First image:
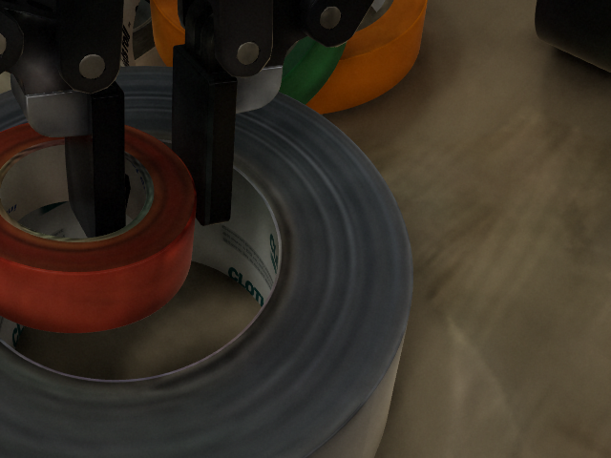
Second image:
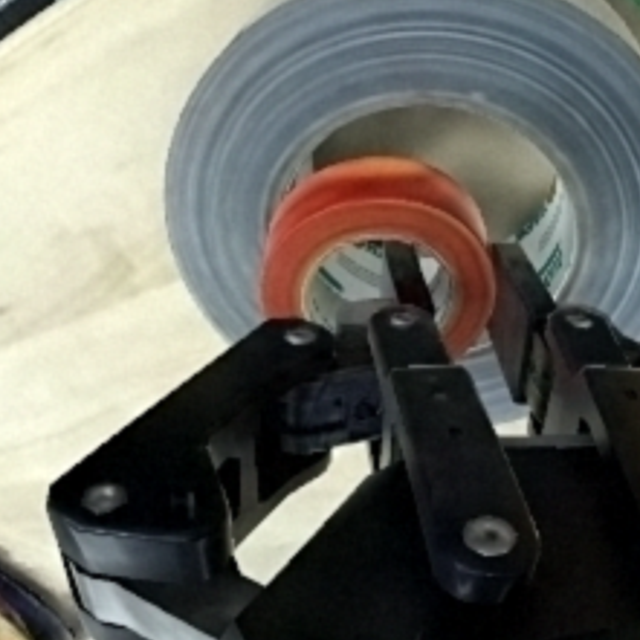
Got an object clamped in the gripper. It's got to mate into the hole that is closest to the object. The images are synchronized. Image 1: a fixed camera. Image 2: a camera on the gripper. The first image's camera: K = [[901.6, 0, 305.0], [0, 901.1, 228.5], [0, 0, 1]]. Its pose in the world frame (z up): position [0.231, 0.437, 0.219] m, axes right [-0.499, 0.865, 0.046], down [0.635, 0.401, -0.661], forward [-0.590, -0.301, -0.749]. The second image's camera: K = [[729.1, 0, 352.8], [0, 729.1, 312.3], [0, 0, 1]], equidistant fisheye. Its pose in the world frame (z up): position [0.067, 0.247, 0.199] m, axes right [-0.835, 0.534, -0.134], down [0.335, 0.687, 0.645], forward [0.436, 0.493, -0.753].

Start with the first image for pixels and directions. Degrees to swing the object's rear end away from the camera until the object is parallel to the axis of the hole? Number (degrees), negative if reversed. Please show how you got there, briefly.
Leading end at (77, 247)
10 mm back along its center line: (77, 215)
If it were straight, that would be at (70, 218)
The difference has a component of 2.0 px farther from the camera
At about 3.2 px/mm, that's 2.0 / 3.2 = 0.6 mm
Its rear end leans asin(0.6 / 10) = 3° that way, so its leading end points closer to the camera
=> -3
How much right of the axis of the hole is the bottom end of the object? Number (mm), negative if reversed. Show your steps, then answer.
Leading end at (77, 247), hole at (127, 246)
Gap along the axis ≈ 5.7 mm
Pushed straight in, it lands at (80, 262)
Its miss has a component of 49.1 px left
Scale that way ≈ 4.22 px/mm
Offset = 49.1 / 4.22 = 11.6 mm
=> -11.6
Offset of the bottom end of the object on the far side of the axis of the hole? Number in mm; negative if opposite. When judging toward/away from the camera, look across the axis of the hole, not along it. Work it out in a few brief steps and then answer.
The first image: leading end at (77, 247), hole at (127, 246)
The second image: leading end at (377, 253), hole at (426, 244)
Let g be the gap along the axis, d the offset away from the first image's camera, and s the offset to the right in the first image
s ≈ -11.6 mm
In the first image it looks 1.7 mm out along the axis: 0.65 g + 0.76 d + 0.03 s = 1.7
In the second image it looks 3.4 mm out along the axis: 0.57 g - 0.81 d + 0.14 s = 3.4
Solving: g = 5.7 mm, d = -2.2 mm
=> -2.2
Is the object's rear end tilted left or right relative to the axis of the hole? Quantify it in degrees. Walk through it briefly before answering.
Leading end at (77, 247)
10 mm back along its center line: (77, 215)
If it were straight, that would be at (70, 218)
The difference has a component of 6.7 px right
At about 4.52 px/mm, that's 6.7 / 4.52 = 1.5 mm
Its rear end leans asin(1.5 / 10) = 9° that way, so its leading end points left
=> 9° right
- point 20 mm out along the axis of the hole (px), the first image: (118, 189)
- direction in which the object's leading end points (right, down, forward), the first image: [-0.17, 0.72, 0.67]
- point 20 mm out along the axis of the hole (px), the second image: (421, 293)
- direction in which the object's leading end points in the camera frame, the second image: [-0.02, -0.63, 0.78]
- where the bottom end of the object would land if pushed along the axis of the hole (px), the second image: (379, 240)
